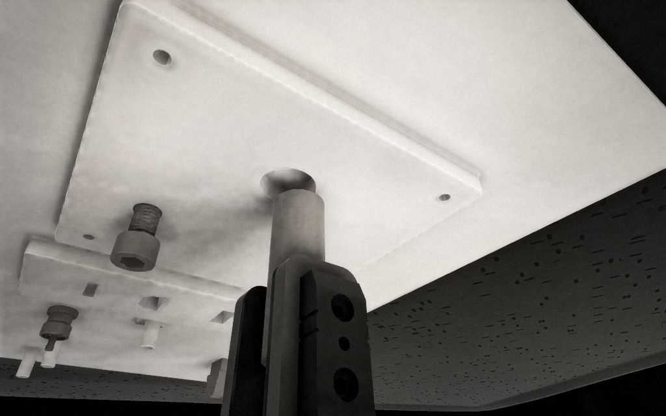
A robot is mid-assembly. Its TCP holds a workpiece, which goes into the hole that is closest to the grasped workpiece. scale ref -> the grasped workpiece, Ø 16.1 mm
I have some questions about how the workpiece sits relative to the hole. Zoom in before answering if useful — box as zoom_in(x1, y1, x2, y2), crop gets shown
zoom_in(230, 160, 350, 280)
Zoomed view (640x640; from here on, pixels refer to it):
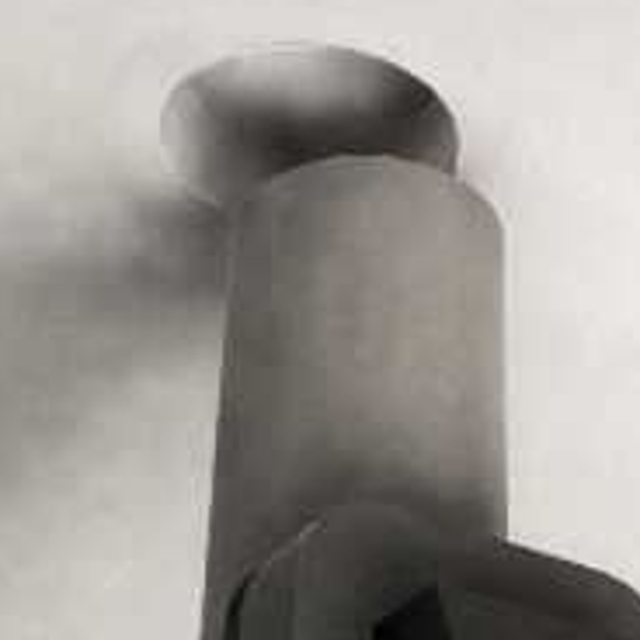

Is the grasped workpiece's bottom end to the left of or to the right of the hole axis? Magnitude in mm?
Right, 3.8 mm

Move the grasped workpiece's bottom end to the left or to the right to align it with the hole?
Left

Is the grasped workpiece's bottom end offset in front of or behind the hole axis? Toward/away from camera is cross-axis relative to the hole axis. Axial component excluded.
Behind

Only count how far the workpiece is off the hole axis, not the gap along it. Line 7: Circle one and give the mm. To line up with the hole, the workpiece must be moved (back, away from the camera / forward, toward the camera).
Forward, toward the camera, 4.9 mm

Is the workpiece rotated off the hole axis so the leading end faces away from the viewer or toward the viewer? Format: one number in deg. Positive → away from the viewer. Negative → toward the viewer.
0

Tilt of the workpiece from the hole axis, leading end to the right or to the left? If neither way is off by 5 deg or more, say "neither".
neither

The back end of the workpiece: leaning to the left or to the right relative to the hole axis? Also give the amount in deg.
0 deg
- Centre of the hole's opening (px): (308, 143)
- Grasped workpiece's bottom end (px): (368, 233)
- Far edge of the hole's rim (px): (306, 230)
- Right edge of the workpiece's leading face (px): (503, 240)
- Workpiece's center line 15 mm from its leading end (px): (361, 450)
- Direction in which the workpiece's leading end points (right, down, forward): [-0.02, -0.81, 0.58]
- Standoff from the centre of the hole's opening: 2.8 mm
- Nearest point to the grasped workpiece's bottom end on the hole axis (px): (306, 181)
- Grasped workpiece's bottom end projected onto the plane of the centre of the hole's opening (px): (370, 196)
